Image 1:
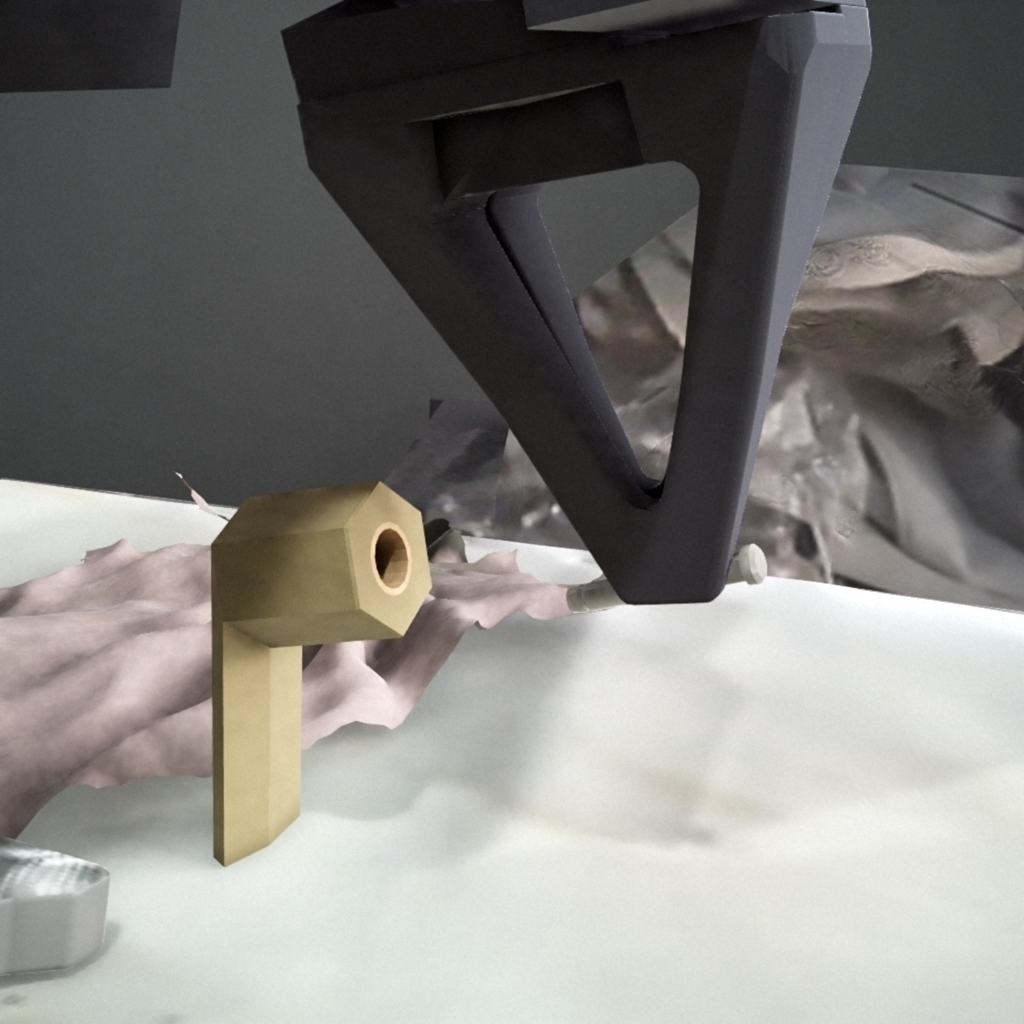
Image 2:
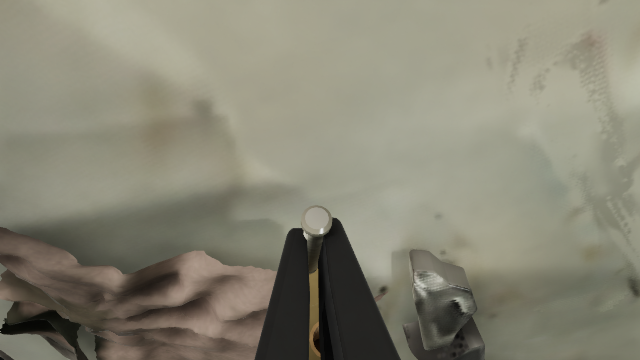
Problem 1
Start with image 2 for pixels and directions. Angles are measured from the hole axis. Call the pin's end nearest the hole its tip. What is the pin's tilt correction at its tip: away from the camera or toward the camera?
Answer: The tip needs 5° toward the camera.
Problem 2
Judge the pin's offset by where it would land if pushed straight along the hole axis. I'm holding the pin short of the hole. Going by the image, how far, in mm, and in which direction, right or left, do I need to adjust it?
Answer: 10 mm, right
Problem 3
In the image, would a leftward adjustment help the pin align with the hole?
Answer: No
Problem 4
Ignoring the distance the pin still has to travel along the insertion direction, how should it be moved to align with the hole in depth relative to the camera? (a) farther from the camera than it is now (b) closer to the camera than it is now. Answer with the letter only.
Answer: b
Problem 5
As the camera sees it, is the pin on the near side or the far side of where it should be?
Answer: the far side
